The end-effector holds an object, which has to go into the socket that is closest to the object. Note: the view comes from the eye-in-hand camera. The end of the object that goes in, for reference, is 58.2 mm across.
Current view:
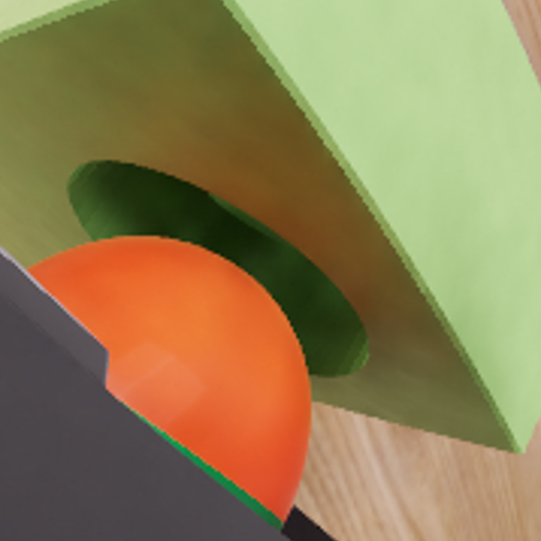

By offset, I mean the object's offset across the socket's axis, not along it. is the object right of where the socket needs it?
yes
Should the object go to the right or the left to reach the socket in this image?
The left
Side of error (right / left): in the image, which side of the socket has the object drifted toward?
Right
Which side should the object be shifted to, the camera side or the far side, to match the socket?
The far side, 11.4 mm.
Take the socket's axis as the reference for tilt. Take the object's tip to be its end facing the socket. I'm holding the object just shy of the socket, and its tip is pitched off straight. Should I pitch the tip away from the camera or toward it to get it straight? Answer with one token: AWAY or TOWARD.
AWAY
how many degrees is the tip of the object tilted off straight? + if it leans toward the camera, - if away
+4°
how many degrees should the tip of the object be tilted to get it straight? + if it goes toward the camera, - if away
-4°
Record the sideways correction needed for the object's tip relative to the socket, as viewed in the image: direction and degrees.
Left, 2°
